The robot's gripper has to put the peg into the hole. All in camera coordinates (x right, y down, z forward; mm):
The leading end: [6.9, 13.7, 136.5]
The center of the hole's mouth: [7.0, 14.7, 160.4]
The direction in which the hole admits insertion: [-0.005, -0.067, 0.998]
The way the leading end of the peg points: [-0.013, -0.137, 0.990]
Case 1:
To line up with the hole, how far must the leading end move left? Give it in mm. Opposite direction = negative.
-0.3
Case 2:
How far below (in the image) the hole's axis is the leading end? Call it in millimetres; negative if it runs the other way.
-2.6
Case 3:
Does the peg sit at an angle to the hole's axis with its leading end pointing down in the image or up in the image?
up
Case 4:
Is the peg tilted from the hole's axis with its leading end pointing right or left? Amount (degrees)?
0.4 degrees left
